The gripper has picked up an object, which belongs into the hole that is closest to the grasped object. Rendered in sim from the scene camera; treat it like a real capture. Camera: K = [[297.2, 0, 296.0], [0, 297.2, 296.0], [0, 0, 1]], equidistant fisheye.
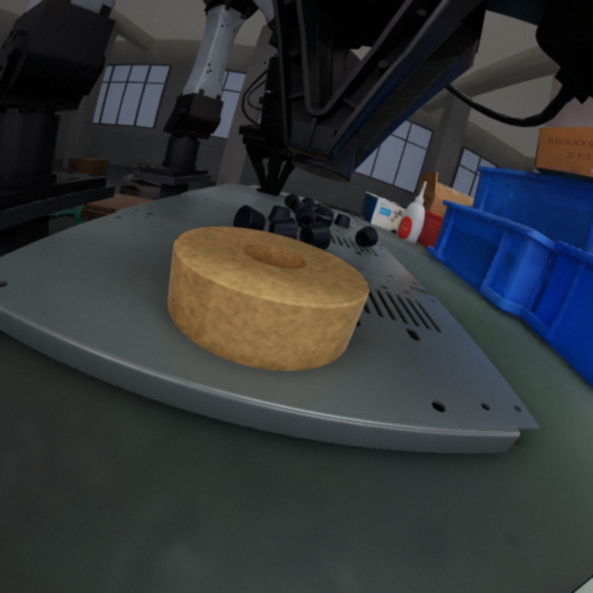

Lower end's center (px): (320,172)
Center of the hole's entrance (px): (274,255)
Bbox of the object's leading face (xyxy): [290, 161, 350, 183]
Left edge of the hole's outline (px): (243,247)
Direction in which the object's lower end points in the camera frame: [-0.31, 0.91, 0.28]
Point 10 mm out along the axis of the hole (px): (283,224)
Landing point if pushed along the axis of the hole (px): (295,258)

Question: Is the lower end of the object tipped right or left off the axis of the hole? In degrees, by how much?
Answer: Left, 2.5°

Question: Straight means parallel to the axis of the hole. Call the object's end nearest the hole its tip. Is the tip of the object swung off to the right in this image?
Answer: No.

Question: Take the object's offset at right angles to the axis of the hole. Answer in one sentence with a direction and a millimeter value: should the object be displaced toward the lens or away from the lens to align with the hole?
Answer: It should be displaced 3 mm toward the lens.

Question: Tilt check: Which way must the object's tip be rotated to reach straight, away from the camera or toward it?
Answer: The tip must be rotated 6.7° away from the camera.

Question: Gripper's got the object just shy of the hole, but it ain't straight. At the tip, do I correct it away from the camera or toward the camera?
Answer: Away
